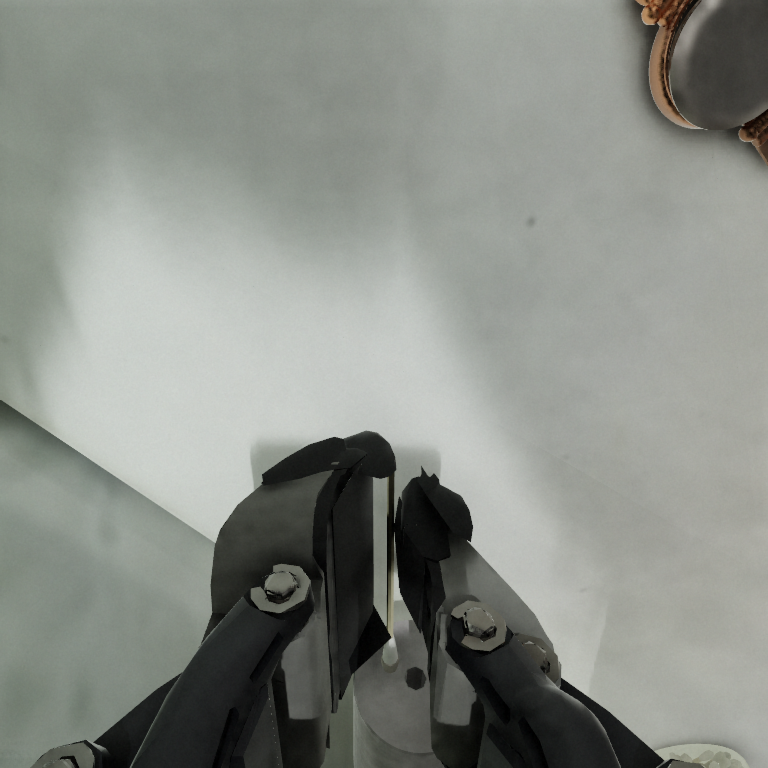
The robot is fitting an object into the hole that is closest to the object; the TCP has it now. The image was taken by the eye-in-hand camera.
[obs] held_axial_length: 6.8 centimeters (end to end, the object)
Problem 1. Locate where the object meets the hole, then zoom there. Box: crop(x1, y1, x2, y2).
crop(330, 600, 450, 720)
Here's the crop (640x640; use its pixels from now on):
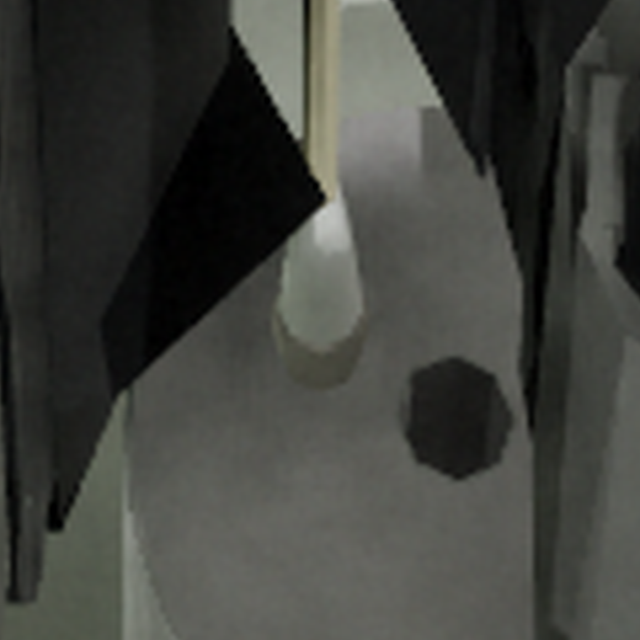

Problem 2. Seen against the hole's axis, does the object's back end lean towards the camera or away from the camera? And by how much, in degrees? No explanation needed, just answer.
away, 14°

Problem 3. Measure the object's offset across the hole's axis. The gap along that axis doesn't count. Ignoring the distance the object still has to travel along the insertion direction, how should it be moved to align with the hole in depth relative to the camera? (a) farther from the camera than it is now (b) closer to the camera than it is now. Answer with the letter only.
a

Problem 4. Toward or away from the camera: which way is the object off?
Toward the camera

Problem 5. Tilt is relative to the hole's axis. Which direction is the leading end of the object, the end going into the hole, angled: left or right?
right
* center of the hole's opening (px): [455, 417]
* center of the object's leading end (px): [320, 375]
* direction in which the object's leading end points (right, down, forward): [0.00, 0.97, 0.24]
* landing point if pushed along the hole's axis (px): [316, 422]
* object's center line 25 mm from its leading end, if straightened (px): [338, 108]
